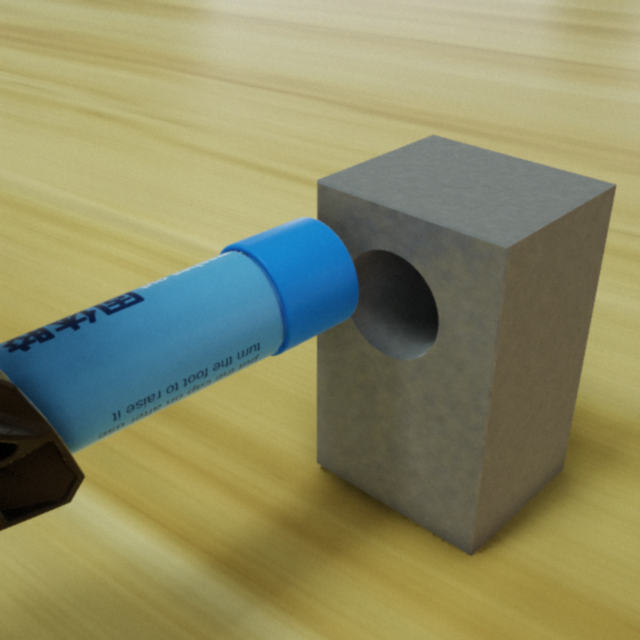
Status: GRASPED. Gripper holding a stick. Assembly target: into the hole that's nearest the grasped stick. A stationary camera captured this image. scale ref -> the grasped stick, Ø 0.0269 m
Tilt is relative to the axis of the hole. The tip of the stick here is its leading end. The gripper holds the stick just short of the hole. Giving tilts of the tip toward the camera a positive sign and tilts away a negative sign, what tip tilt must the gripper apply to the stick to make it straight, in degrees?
-6°
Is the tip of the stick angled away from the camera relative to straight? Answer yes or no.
no
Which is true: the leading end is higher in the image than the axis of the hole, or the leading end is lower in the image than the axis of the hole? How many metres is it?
Higher, 0.0150 m
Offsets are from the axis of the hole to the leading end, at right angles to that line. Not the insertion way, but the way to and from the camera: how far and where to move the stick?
3.7 mm closer to the camera
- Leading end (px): (321, 269)
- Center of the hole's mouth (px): (389, 305)
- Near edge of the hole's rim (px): (429, 286)
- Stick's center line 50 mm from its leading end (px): (134, 354)
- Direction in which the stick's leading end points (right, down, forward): [0.75, -0.37, 0.54]
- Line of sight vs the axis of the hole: 46°
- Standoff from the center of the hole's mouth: 0.0106 m
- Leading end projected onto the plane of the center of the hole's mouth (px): (351, 255)
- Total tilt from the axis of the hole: 7°
